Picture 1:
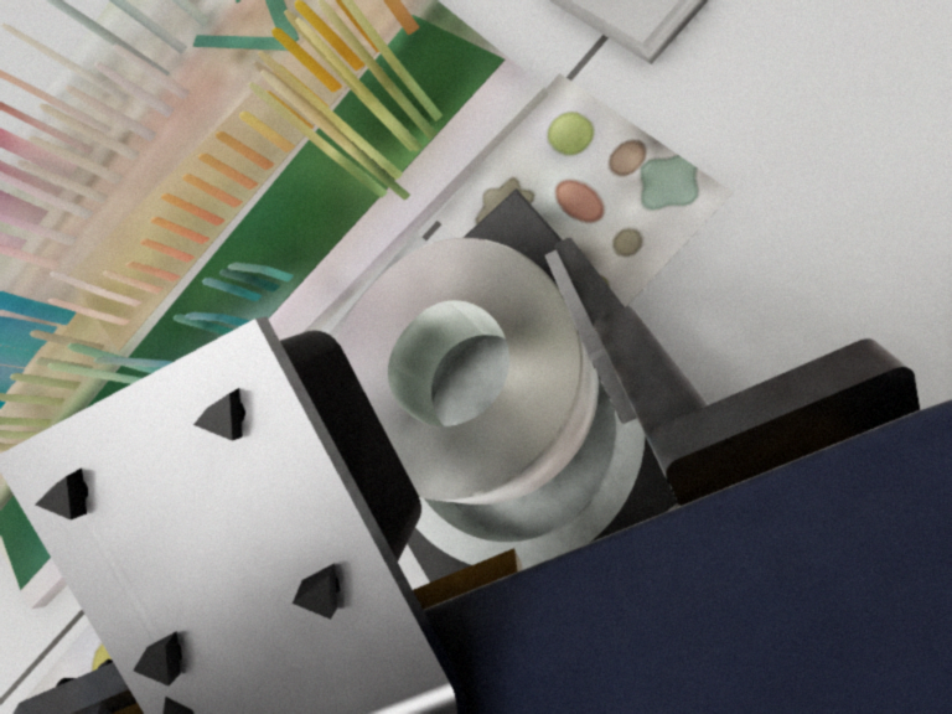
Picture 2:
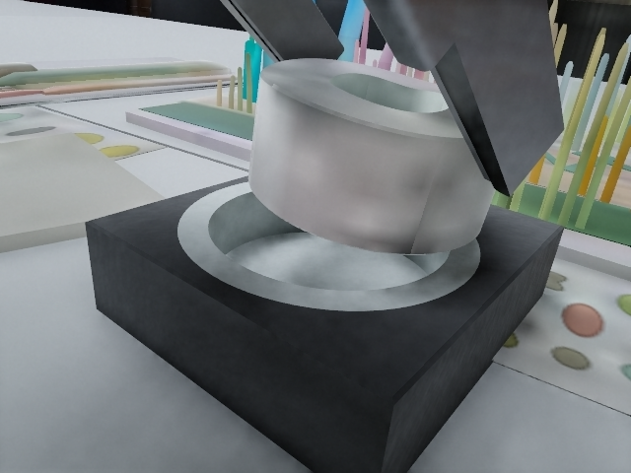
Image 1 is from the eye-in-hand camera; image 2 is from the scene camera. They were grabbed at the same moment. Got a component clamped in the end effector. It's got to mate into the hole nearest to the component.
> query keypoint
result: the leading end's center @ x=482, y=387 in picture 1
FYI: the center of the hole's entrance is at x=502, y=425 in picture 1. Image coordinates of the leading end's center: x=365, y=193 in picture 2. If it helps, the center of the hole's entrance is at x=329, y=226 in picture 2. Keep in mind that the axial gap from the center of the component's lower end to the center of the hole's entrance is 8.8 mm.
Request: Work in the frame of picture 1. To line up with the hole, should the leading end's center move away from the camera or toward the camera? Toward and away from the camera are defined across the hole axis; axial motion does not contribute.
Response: toward
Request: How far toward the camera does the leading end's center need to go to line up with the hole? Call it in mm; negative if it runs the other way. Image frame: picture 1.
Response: 5.5
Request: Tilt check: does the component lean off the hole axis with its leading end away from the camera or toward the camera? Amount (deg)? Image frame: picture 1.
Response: away, 3°
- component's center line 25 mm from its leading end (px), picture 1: x=452, y=366
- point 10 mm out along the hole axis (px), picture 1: x=489, y=422
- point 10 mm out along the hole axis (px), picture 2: x=333, y=193
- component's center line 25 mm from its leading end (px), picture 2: x=386, y=106
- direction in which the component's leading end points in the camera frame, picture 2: [-0.17, 0.86, 0.48]
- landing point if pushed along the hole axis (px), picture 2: x=361, y=221
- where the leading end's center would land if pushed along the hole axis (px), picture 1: x=493, y=391
